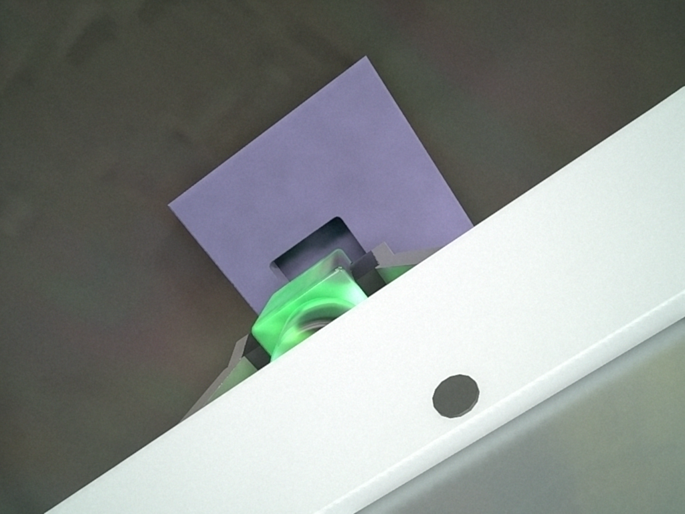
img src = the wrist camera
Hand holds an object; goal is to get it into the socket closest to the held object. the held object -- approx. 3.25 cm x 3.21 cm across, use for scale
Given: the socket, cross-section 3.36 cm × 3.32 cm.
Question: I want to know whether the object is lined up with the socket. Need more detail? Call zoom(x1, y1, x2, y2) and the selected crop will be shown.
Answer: zoom(190, 200, 480, 490)
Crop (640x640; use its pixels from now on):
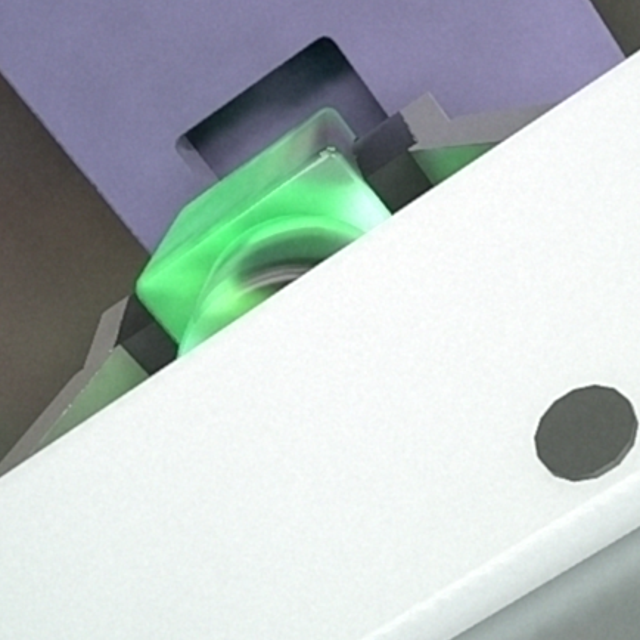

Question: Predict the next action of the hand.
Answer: Tilt the object's rear end 2.6 degrees to the right, pivoting on its leading end. Shift the object 10.4 mm nearer to the camera. Then slide it straight in.
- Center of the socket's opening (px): (305, 163)
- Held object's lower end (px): (310, 231)
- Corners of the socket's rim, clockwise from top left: (169, 143), (326, 29), (436, 183), (285, 289)
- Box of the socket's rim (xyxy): [169, 29, 436, 289]
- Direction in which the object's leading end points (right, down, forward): [-0.02, -0.18, 0.98]
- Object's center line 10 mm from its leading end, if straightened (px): (312, 252)
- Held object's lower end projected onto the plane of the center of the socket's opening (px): (308, 220)
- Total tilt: 3.0 degrees
